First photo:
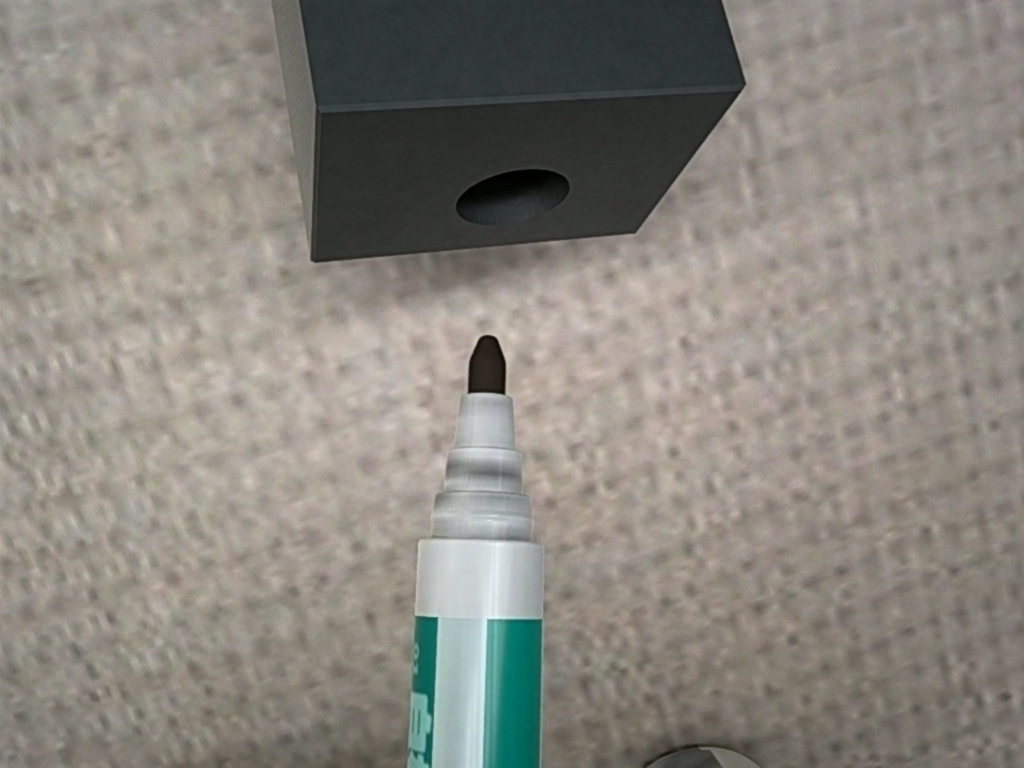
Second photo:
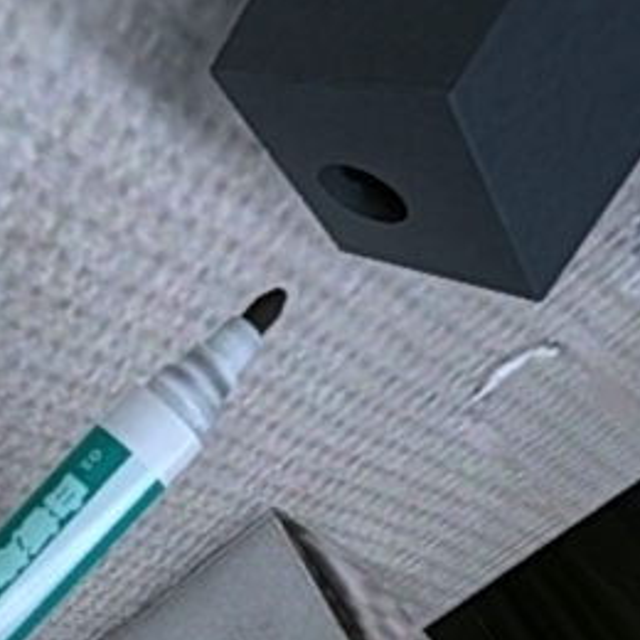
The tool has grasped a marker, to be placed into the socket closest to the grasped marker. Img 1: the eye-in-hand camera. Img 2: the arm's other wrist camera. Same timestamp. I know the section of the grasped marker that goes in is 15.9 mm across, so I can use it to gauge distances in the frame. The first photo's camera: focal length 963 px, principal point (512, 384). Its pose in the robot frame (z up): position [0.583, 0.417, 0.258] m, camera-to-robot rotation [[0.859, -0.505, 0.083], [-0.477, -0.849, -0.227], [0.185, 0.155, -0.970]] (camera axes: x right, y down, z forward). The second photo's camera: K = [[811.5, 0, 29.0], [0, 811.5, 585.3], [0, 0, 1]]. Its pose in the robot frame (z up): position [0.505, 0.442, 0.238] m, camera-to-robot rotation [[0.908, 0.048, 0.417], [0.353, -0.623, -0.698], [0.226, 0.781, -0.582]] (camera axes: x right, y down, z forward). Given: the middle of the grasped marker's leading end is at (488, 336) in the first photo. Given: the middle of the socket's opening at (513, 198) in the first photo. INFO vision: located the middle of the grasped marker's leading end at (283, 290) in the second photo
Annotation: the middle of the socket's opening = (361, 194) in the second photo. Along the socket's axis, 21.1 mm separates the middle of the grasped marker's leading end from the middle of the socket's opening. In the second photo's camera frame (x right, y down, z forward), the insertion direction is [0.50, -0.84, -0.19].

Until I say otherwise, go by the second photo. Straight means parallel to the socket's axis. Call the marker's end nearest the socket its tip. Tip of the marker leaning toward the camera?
No
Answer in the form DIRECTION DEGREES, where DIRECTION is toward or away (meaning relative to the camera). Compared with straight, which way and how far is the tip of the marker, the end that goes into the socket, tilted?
away 6
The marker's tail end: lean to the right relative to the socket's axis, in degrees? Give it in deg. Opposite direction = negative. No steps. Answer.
-12
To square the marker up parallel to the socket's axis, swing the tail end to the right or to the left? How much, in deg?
12 degrees right
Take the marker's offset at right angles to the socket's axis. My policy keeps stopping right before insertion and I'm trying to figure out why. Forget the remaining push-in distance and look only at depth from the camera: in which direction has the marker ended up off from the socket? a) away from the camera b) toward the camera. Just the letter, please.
b
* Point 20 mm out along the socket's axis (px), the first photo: (541, 330)
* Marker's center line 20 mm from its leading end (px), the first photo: (483, 488)
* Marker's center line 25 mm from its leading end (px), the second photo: (175, 407)
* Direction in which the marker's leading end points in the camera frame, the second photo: [0.68, -0.73, -0.11]
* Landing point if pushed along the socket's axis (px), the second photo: (359, 167)
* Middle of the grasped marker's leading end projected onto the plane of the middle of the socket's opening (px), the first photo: (459, 191)
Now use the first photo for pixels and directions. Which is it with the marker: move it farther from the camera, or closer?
Move it farther from the camera, 5.4 mm.
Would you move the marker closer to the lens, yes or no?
No
